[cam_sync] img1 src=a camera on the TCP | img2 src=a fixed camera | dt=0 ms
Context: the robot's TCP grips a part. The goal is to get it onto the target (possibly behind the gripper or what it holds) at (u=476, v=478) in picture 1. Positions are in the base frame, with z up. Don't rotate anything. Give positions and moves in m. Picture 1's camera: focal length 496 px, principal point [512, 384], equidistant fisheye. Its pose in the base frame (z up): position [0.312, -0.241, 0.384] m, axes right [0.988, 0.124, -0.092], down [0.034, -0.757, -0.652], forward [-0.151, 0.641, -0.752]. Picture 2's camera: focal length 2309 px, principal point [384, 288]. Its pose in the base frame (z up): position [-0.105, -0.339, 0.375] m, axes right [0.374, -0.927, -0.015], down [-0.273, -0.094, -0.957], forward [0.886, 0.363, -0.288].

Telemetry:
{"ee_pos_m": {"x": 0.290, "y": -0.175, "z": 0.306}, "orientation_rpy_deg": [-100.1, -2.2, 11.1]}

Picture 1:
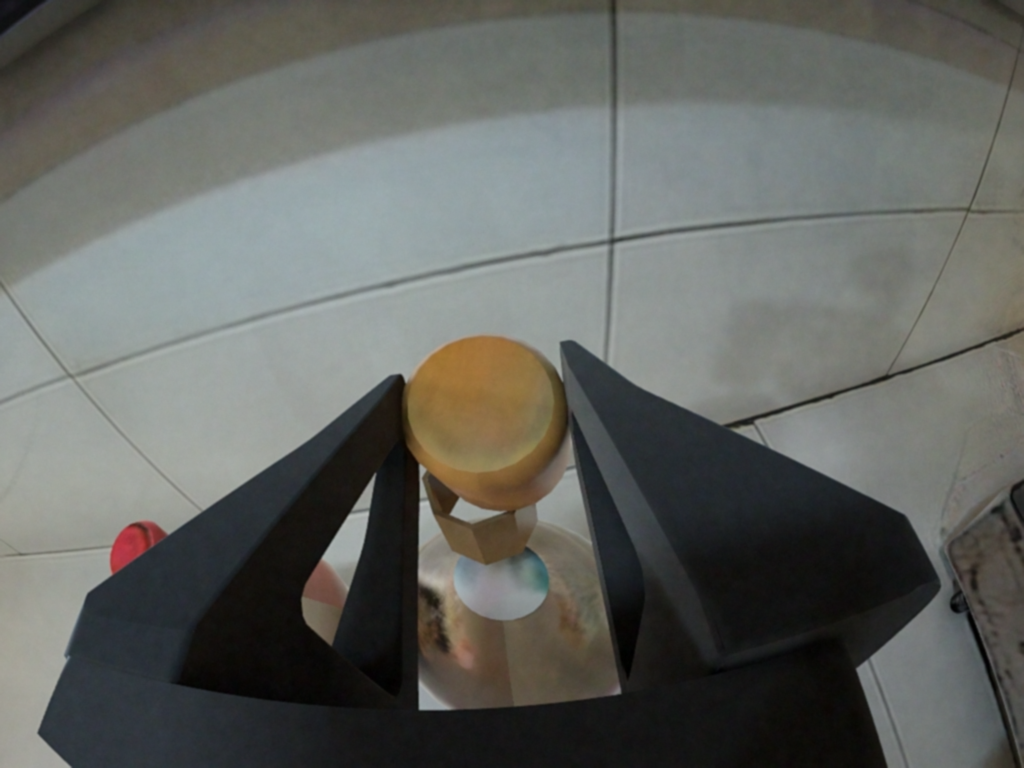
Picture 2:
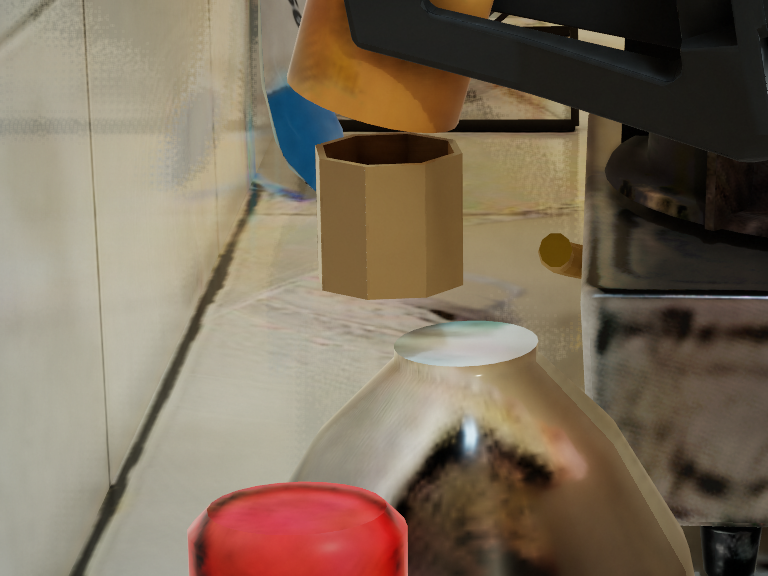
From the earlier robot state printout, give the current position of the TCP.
{"x": 0.290, "y": -0.175, "z": 0.306}
